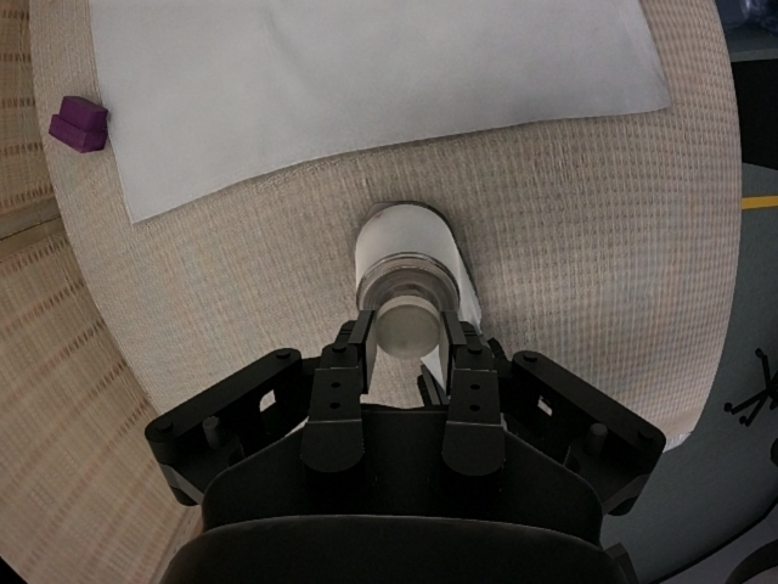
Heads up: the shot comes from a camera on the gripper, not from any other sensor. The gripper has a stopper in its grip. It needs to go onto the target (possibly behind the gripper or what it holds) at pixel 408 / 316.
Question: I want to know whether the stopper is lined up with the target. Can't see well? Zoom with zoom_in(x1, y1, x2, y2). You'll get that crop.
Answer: zoom_in(350, 260, 480, 390)
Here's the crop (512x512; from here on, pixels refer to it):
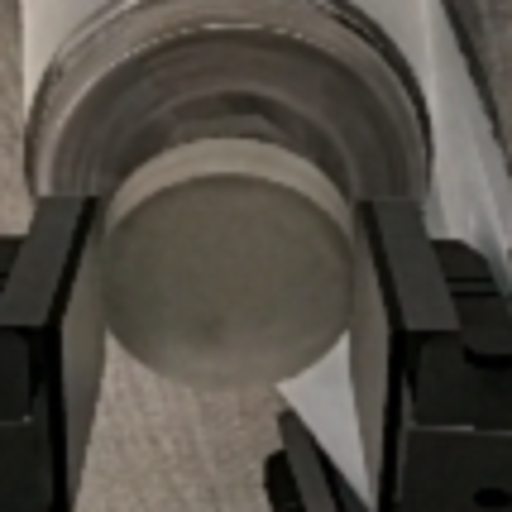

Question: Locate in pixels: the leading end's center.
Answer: (228, 251)

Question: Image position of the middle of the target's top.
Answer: (230, 219)

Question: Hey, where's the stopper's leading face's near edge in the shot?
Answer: (224, 137)

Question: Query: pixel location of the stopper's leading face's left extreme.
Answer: (100, 253)

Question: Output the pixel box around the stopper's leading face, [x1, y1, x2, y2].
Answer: [100, 138, 354, 354]

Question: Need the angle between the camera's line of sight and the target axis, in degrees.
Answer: 27°

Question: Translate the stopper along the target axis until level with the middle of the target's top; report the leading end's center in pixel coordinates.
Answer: (226, 206)

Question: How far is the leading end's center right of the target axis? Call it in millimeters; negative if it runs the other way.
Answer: 0

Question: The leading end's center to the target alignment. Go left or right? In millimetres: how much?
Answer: 0 mm

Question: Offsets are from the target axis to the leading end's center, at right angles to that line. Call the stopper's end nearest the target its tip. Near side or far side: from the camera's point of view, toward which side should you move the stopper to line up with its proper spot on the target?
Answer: Far side

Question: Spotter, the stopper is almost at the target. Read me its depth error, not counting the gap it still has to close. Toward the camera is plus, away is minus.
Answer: +2 mm
